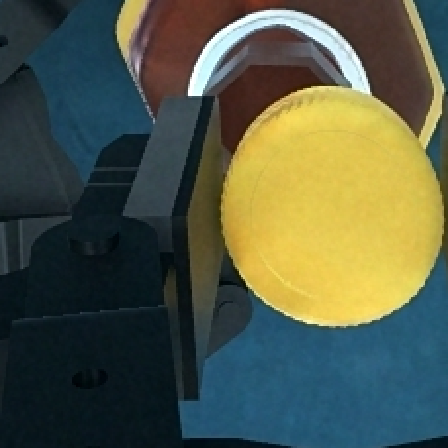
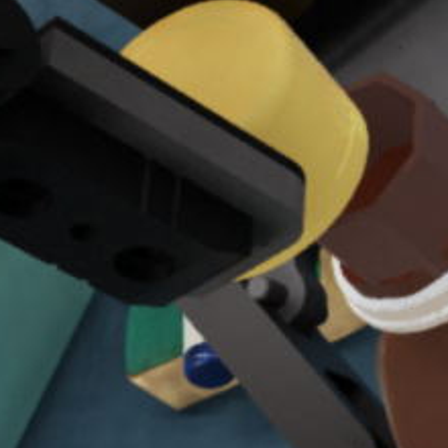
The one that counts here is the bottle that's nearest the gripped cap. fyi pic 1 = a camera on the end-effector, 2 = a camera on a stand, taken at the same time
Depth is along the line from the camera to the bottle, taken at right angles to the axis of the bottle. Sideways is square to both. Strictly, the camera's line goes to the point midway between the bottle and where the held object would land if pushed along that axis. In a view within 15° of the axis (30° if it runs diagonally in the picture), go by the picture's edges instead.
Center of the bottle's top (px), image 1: (276, 133)
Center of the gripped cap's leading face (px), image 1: (333, 191)
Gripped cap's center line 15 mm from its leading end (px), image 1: (336, 208)
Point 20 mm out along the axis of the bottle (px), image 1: (272, 167)
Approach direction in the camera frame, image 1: [0.02, -0.21, 0.98]
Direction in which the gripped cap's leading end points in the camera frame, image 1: [0.02, -0.09, 1.00]
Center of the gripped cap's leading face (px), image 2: (263, 183)
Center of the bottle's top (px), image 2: (347, 151)
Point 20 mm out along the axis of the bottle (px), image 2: (254, 65)
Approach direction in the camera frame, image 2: [0.51, 0.57, 0.64]
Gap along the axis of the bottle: 9 mm
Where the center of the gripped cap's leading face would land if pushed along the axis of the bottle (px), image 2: (304, 218)
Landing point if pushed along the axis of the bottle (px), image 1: (332, 175)

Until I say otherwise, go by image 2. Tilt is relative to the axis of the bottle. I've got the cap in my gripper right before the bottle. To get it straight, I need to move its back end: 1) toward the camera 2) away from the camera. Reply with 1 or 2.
2

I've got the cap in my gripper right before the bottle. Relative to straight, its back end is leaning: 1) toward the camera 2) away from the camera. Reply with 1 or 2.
1

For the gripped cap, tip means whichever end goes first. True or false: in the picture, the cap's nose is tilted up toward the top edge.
False

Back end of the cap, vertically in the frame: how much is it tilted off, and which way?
5°, up

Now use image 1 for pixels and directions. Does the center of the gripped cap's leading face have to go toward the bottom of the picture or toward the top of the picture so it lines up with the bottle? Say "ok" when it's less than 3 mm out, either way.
Up

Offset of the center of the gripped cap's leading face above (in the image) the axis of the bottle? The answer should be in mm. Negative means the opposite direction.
-6
